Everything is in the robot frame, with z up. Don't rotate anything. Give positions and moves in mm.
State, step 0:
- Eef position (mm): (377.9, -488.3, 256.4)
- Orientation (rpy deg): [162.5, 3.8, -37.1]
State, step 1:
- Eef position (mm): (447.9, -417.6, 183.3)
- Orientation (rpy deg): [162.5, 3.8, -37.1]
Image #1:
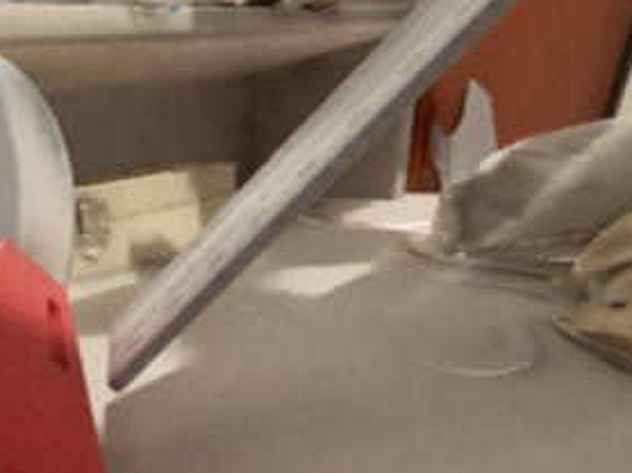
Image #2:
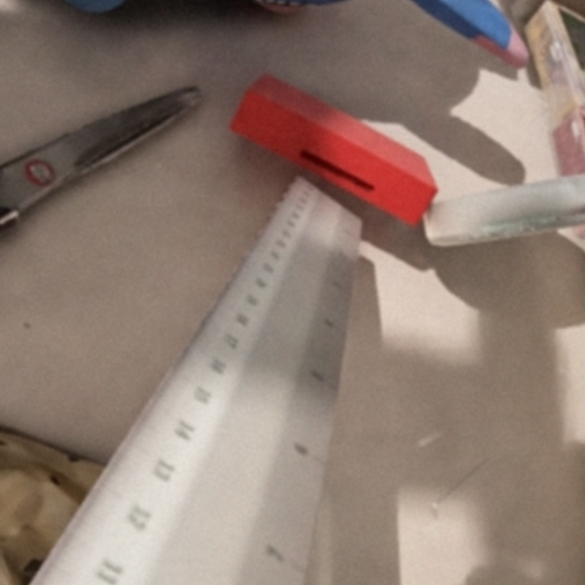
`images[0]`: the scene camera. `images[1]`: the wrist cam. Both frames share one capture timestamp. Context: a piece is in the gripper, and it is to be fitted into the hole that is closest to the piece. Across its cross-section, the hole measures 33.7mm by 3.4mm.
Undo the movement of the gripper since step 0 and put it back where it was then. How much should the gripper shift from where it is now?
(-70.0, -70.7, 73.1)
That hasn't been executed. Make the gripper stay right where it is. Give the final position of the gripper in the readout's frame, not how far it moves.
(447.9, -417.6, 183.3)
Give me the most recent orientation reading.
[162.5, 3.8, -37.1]
